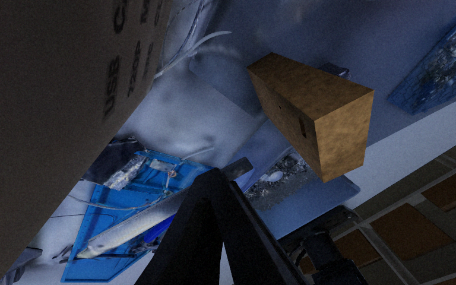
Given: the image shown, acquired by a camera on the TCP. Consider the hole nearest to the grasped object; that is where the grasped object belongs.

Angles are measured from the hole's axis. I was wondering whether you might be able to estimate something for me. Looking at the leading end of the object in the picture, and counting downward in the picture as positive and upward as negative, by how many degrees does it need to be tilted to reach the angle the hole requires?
+2°

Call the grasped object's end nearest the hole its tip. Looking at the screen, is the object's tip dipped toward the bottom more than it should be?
No

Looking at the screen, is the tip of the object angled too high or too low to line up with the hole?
Too high

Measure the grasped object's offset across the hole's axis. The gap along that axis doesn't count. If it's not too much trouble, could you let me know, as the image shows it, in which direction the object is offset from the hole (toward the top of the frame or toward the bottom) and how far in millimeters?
Toward the bottom of the frame, 3 mm

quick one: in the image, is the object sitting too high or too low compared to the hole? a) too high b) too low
b

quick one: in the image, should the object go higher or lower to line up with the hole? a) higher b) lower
a

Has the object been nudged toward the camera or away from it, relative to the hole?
Toward it

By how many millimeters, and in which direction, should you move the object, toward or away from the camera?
4 mm away from the camera

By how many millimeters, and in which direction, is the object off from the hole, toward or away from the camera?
4 mm toward the camera
